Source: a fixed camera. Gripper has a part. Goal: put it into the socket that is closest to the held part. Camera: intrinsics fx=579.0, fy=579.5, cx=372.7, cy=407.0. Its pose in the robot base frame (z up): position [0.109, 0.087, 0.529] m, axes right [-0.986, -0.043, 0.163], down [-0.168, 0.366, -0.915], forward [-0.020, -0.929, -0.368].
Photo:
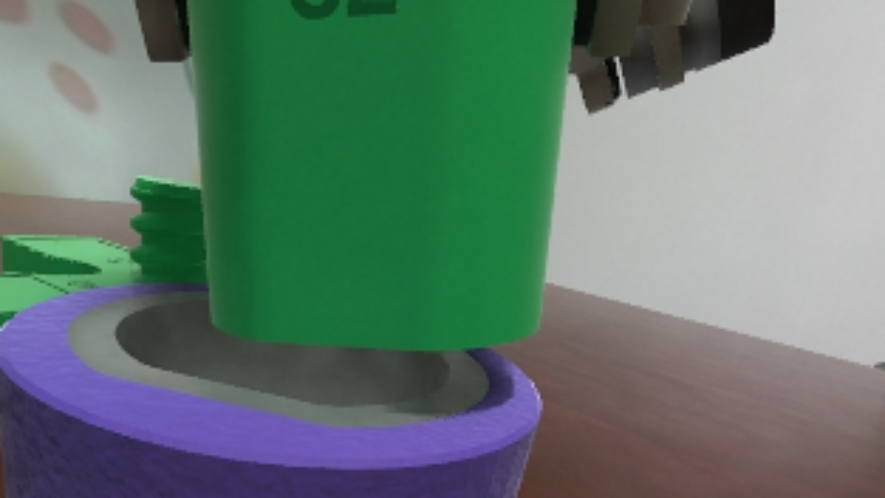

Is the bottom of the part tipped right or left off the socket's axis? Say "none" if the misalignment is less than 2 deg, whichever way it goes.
Right

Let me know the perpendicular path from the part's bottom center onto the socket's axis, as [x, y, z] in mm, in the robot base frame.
[10.7, -0.4, 0.0]

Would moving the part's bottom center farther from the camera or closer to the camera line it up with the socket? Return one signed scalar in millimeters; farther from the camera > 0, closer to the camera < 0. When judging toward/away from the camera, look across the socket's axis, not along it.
+1

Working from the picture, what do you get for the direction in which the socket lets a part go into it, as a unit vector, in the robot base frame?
[0.00, 0.00, -1.00]

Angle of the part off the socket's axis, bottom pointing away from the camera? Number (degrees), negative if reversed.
-3

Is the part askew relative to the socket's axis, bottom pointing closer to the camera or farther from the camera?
Closer

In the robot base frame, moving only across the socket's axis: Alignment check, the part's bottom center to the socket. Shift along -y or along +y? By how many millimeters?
0 mm

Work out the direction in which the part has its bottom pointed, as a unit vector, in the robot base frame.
[-0.15, 0.04, -0.99]

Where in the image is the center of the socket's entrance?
(291, 341)

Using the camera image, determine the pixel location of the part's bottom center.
(375, 314)

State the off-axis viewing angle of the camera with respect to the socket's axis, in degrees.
74 deg

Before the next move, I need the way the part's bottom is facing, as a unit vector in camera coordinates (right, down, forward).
[-0.02, 0.94, 0.33]

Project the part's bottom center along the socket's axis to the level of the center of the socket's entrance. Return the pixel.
(368, 355)

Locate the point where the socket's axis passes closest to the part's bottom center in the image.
(296, 300)

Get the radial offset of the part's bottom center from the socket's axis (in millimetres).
11 mm
